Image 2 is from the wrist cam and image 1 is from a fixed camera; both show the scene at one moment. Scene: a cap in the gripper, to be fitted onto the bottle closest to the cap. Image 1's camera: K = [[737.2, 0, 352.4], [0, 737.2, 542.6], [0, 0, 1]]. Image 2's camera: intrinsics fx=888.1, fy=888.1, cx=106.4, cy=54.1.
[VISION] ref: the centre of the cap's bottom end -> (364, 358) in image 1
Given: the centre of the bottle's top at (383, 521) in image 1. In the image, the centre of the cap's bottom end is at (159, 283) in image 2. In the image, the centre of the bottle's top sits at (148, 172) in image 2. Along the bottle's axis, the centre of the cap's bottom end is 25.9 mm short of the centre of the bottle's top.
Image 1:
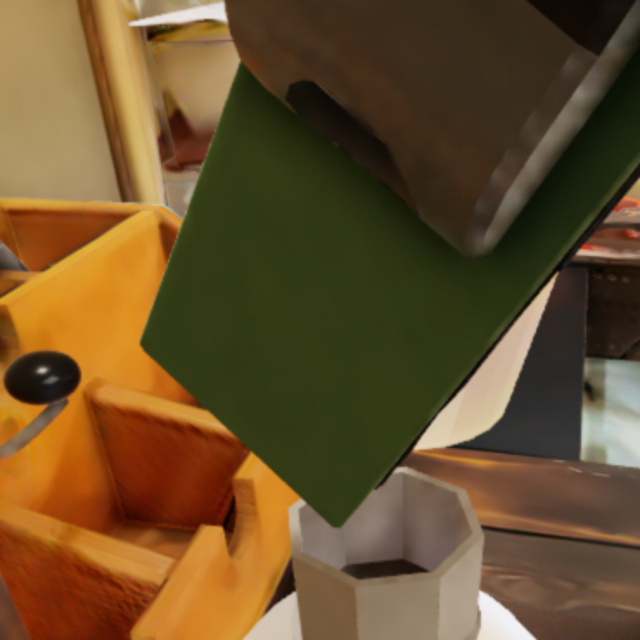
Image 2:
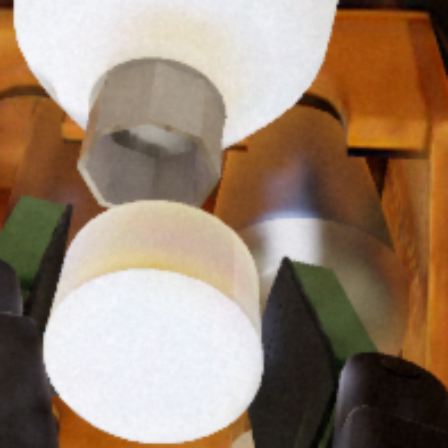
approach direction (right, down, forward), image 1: [0.04, 0.78, 0.63]
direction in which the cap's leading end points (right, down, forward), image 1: [-0.18, 0.71, 0.68]
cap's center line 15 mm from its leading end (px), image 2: (153, 344)
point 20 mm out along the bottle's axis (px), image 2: (137, 252)
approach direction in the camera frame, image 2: [0.13, -0.59, 0.79]
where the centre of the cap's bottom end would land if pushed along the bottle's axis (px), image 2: (171, 176)
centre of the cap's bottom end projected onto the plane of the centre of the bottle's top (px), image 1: (371, 540)

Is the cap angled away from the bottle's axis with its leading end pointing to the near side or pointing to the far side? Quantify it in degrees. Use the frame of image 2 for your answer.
14 deg to the far side

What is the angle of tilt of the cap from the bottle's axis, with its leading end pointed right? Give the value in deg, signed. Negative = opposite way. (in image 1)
-13

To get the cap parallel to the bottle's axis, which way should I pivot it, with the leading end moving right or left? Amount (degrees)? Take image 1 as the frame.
13 deg right
